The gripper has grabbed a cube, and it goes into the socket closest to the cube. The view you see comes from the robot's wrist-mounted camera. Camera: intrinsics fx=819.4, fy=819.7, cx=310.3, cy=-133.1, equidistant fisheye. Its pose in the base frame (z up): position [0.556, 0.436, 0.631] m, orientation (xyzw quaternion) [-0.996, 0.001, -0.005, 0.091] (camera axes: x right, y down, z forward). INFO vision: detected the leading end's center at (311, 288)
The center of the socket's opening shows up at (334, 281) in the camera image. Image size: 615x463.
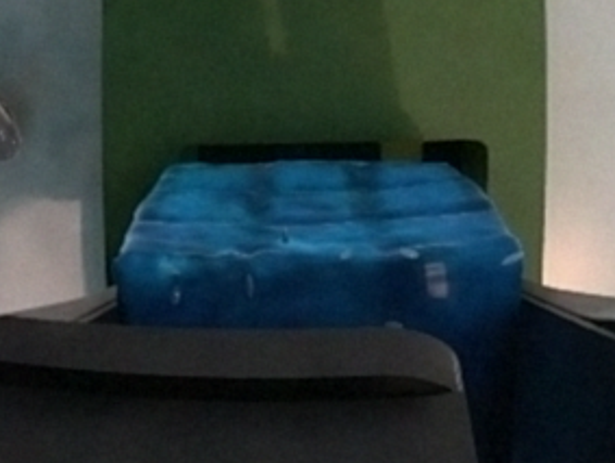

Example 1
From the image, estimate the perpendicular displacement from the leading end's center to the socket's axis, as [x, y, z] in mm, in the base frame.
[5.0, 0.4, 0.0]
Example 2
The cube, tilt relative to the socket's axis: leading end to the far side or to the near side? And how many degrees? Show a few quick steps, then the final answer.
If it were straight, the cube would be seen about 19° from end-on
It's seen about 21° from end-on
Its tail end leans 21 - 19 = 2° to the far side, so its leading end points to the near side
Answer: Near side, 2°
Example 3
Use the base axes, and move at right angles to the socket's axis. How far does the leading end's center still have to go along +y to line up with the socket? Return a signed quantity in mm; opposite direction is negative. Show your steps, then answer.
Move right ≈ 5.1 mm, along [1.00, 0.07, 0.00]
Move to the far side ≈ -0.1 mm, along [0.07, -1.00, 0.00]
y: 5.1 × 0.07 + -0.1 × -1.0 = 0.5 mm
Answer: 0.5
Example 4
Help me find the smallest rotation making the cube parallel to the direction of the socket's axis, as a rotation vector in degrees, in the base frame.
[-2, 0, 0]
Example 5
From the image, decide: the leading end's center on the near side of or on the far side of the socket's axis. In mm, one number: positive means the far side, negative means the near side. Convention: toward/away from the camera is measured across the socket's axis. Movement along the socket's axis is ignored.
0.1
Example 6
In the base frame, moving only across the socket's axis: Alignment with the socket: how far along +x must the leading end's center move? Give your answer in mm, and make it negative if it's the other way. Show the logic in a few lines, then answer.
Move right ≈ 5.1 mm, along [1.00, 0.07, 0.00]
Move to the far side ≈ -0.1 mm, along [0.07, -1.00, 0.00]
x: 5.1 × 1.0 + -0.1 × 0.07 = 5.1 mm
Answer: 5.1
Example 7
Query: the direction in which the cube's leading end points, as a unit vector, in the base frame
[-0.01, 0.03, -1.00]
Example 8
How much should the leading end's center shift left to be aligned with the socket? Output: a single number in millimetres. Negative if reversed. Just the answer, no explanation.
-5.1
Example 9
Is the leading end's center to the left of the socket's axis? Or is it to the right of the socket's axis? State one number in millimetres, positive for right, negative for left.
-5.1
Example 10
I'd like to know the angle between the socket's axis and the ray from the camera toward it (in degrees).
19°
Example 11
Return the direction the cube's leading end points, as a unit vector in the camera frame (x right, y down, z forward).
[-0.02, 0.15, 0.99]
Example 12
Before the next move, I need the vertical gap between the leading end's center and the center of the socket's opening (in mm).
3.4 mm
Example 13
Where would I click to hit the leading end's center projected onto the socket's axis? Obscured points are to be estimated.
(335, 286)
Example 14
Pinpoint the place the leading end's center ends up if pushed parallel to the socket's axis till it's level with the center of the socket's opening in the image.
(311, 283)
